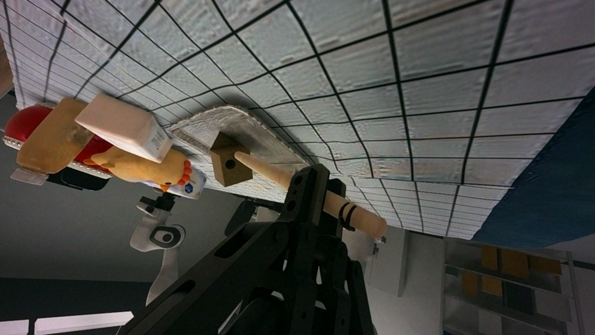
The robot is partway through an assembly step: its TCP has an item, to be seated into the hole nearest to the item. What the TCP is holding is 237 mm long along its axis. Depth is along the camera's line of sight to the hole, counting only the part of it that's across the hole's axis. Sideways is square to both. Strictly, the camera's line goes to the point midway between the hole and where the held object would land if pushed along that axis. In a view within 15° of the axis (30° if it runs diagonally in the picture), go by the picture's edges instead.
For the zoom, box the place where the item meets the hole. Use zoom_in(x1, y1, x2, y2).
zoom_in(190, 110, 290, 210)
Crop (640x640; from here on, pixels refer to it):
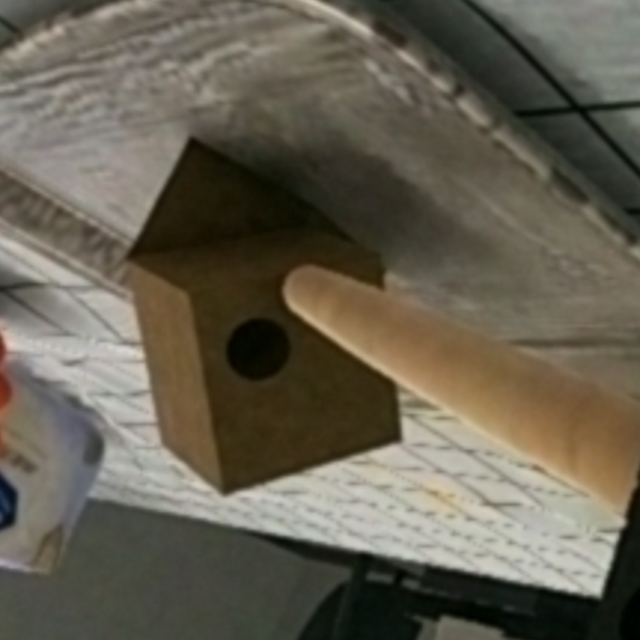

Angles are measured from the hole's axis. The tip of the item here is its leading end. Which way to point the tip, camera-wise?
Toward the camera.

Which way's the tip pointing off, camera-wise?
Away from the camera.
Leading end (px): (308, 289)
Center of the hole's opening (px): (259, 348)
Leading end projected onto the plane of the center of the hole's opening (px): (292, 281)
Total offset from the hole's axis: 17.3 mm
